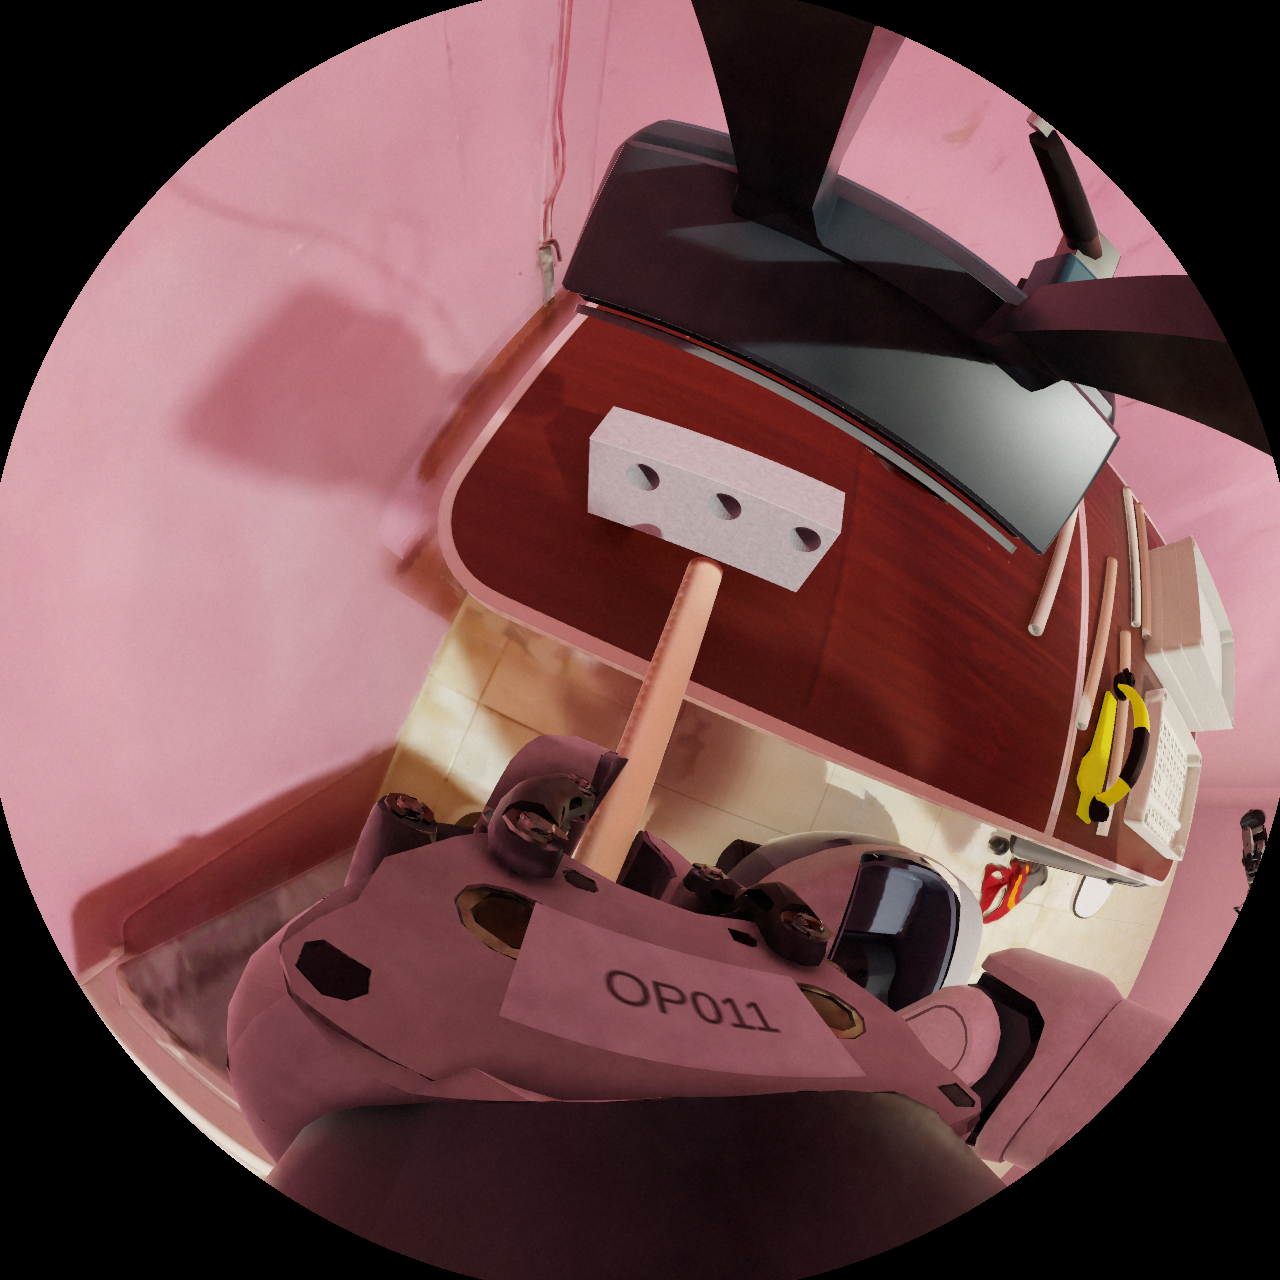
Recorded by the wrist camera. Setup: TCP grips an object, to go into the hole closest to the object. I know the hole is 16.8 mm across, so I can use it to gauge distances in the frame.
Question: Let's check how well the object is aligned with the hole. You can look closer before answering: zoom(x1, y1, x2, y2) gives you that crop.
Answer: zoom(600, 460, 820, 680)
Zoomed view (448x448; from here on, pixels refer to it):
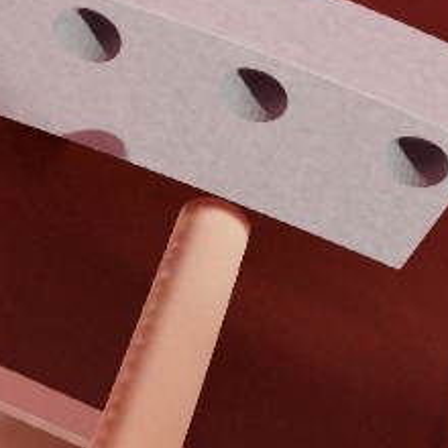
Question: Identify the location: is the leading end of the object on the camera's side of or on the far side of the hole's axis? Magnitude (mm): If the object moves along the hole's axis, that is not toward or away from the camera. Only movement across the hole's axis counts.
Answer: Far side, 4.9 mm
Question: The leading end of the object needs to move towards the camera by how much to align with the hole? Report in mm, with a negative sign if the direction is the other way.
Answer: 4.9
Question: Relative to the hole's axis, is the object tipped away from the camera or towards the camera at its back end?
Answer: Towards
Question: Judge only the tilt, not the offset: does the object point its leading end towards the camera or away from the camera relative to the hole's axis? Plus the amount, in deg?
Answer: Away, 6°
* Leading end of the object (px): (214, 223)
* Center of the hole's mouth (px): (252, 95)
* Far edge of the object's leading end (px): (206, 246)
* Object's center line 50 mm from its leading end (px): (146, 418)
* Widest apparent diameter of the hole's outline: 74 px
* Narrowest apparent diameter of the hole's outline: 51 px
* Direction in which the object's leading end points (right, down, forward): [0.33, -0.79, 0.52]
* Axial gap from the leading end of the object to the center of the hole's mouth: 34.9 mm
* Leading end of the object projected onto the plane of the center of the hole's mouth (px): (255, 112)
